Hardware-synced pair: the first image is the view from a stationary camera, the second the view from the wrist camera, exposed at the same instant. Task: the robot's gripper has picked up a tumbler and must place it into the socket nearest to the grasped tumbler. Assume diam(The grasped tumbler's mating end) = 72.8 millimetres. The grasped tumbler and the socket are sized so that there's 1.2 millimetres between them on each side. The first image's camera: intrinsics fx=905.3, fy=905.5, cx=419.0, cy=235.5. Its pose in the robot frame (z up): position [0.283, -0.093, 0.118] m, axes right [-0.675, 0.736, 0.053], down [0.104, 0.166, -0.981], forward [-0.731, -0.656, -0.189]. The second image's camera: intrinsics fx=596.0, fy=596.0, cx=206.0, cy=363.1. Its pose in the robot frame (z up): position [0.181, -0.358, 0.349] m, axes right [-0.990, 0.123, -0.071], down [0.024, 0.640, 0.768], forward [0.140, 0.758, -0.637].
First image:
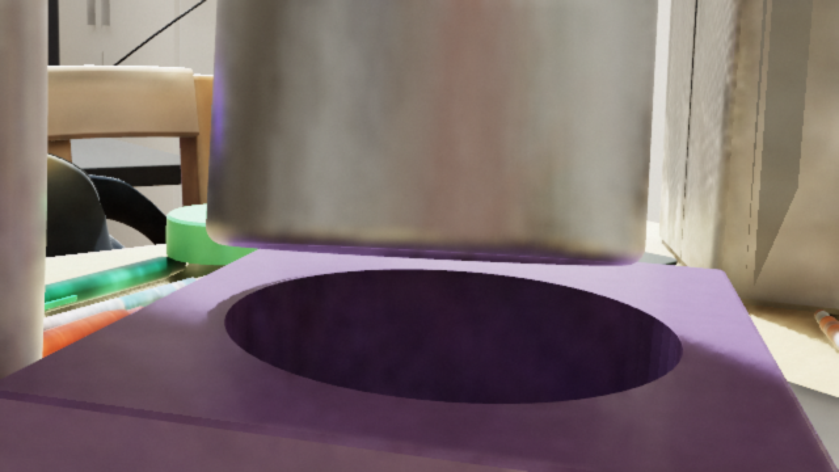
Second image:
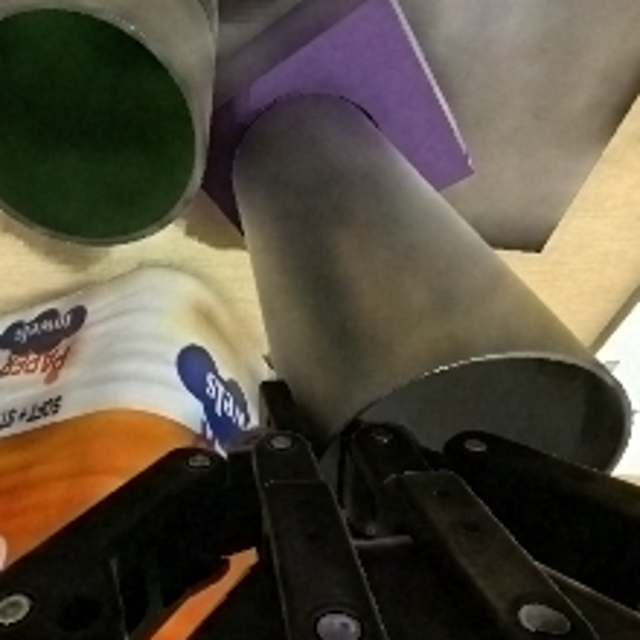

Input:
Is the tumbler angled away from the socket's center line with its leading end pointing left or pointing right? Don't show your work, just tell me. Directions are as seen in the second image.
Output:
left
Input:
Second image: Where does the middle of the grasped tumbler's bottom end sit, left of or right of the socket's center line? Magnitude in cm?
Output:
left, 0.2 cm
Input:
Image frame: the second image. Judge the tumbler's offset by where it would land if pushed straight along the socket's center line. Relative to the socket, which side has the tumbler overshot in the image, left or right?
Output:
Left
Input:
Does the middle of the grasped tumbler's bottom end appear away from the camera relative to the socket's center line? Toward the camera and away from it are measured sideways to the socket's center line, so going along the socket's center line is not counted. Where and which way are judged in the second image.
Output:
no
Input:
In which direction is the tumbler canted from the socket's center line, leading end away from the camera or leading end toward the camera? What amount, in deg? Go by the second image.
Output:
away, 8 deg
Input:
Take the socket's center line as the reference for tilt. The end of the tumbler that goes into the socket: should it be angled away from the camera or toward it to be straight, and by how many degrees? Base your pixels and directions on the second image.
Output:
Toward the camera, 8°
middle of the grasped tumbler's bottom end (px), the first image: [424, 255]
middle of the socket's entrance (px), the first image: [452, 320]
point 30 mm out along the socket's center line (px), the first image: [463, 142]
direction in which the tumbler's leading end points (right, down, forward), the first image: [-0.05, 1.00, -0.04]
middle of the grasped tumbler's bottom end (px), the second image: [304, 169]
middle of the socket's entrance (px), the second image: [308, 166]
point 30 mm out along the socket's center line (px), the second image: [310, 201]
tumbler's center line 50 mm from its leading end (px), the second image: [328, 215]
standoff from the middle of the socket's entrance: 1.1 cm
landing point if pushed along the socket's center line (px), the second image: [304, 157]
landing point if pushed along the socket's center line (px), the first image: [420, 316]
